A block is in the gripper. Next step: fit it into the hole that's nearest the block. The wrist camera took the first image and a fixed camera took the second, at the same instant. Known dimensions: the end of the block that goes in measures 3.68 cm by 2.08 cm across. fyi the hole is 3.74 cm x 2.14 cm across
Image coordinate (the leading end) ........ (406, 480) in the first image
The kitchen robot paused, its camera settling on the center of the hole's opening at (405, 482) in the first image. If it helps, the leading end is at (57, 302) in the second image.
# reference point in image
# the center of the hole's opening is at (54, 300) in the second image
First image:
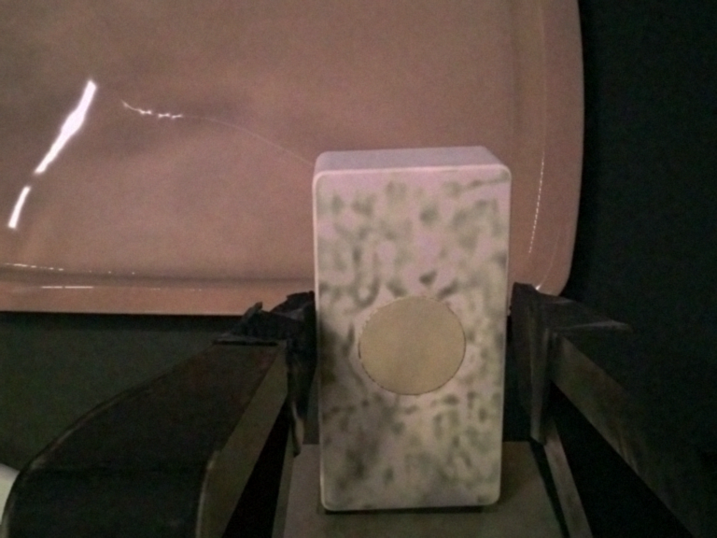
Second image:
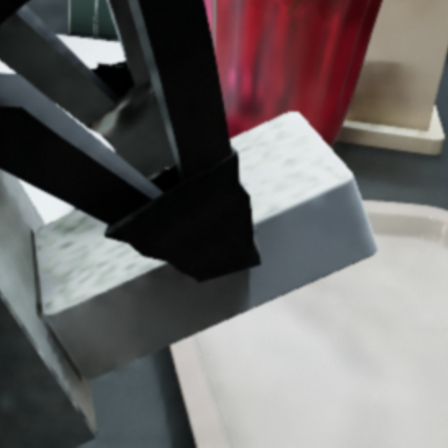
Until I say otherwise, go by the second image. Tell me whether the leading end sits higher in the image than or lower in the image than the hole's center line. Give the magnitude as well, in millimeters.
0.6 mm lower

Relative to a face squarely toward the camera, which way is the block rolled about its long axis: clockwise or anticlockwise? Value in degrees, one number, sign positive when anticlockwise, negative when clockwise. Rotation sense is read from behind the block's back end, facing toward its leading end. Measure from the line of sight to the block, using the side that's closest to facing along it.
35

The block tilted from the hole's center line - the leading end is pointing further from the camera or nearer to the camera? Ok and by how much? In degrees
1° nearer

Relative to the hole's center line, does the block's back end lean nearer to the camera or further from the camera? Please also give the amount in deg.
1° further

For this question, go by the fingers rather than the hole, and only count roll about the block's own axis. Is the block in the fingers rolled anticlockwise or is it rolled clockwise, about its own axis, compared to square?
Anticlockwise

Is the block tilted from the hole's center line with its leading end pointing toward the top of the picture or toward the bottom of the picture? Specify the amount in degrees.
1° up

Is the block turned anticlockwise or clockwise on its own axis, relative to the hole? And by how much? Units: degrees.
2° anticlockwise

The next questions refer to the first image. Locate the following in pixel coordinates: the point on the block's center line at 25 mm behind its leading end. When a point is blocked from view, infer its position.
(405, 376)

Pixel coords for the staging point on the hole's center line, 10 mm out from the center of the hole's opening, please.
(404, 442)

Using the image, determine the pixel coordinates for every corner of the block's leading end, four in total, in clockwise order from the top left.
(324, 457), (481, 451), (499, 506), (322, 512)

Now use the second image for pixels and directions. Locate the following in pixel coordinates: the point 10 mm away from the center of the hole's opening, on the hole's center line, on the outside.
(92, 282)

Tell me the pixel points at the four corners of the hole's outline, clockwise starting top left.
(30, 227), (69, 289), (82, 383), (36, 315)

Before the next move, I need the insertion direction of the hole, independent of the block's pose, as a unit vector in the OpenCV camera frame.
[-0.89, 0.44, 0.12]

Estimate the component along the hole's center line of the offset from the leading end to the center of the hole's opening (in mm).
0.4

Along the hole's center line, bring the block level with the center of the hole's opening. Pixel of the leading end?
(55, 303)

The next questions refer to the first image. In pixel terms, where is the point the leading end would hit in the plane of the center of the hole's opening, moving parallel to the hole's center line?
(406, 481)
